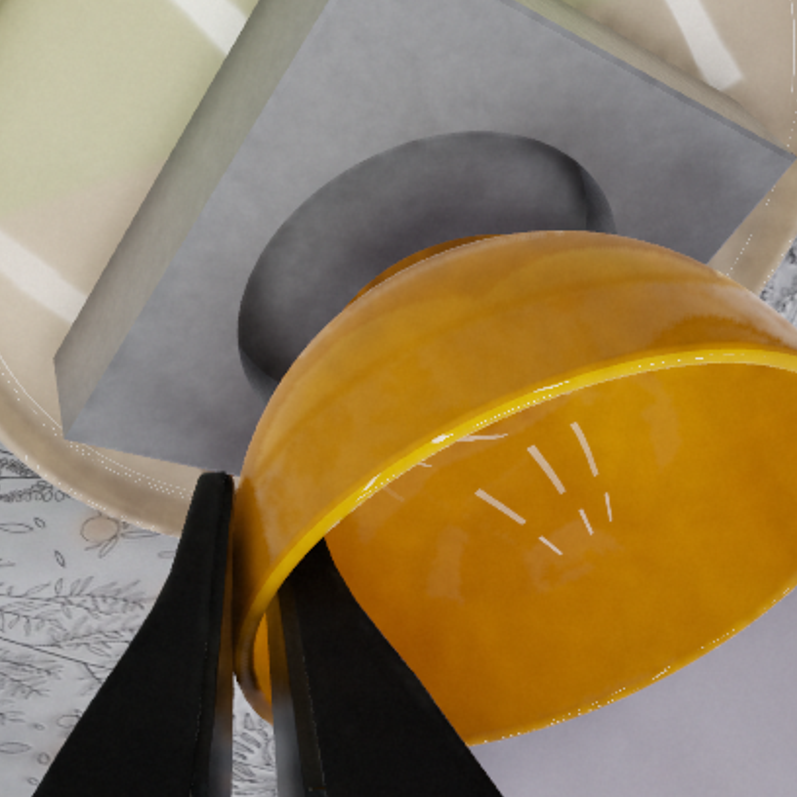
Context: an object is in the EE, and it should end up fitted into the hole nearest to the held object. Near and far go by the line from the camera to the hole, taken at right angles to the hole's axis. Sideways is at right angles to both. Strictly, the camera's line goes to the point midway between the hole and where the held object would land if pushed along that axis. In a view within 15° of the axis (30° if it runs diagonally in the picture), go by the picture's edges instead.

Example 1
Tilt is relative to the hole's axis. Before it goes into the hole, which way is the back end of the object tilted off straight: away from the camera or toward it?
The back end is tilted 5° away from the camera.

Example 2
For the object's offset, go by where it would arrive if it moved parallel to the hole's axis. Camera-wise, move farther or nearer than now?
Farther

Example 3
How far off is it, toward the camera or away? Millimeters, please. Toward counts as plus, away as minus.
+6.0 mm

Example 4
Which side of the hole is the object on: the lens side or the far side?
the lens side

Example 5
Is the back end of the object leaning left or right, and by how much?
Left, 3°
